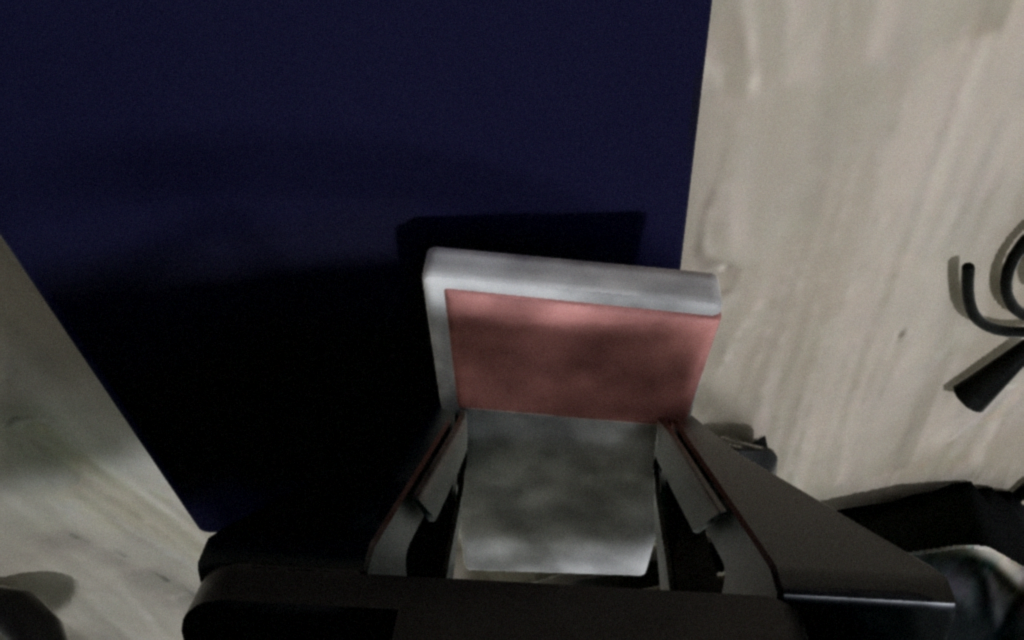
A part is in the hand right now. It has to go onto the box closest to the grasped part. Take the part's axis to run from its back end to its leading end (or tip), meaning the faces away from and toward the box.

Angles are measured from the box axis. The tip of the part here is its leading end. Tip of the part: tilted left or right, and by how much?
Right by 15°
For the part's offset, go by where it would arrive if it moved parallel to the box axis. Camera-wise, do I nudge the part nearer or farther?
nearer
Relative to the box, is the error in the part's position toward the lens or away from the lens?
Away from the lens
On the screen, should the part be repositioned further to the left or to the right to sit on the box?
It should be repositioned further to the left.
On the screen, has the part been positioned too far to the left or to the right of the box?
It has been positioned too far to the right.
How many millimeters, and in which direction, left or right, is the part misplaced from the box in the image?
28 mm, right
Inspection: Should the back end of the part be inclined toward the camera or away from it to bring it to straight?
The back end should be inclined 7° away from the camera.
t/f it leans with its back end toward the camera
true
